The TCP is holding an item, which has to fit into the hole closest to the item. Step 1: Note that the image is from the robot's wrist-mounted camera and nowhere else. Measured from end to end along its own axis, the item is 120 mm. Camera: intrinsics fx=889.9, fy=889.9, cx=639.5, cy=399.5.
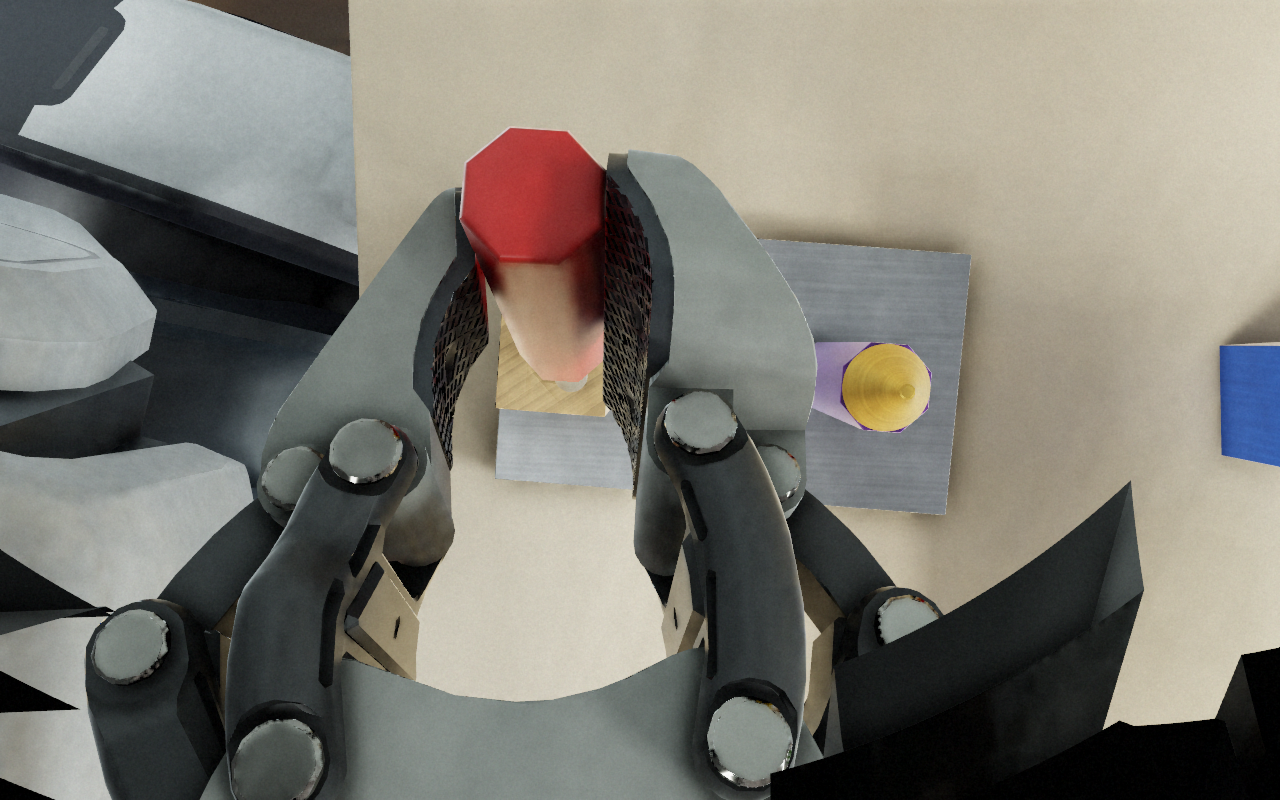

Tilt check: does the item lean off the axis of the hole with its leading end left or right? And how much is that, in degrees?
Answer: left, 4°
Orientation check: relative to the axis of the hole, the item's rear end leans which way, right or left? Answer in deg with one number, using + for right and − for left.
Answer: 4
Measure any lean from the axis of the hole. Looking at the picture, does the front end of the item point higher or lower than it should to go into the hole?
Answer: lower
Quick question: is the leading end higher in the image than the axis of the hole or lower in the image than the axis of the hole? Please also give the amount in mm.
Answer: lower, 4.6 mm
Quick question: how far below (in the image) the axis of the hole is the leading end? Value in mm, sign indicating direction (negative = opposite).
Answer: 4.6
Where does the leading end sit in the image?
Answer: (571, 376)
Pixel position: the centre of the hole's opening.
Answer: (553, 357)
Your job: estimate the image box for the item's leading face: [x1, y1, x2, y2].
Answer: [554, 360, 587, 392]
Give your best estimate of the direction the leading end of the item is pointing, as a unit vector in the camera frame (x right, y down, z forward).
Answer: [-0.04, 0.16, 0.99]
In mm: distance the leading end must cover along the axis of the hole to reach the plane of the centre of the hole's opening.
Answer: Hard to tell from nearly end-on: roughly 7 to 32 mm. A look from the side would help.
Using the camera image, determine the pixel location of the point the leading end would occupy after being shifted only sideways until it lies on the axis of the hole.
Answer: (548, 358)
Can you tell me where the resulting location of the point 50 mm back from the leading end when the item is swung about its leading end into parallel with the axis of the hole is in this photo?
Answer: (545, 385)
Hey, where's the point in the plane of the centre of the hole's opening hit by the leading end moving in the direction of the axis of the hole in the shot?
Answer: (575, 374)
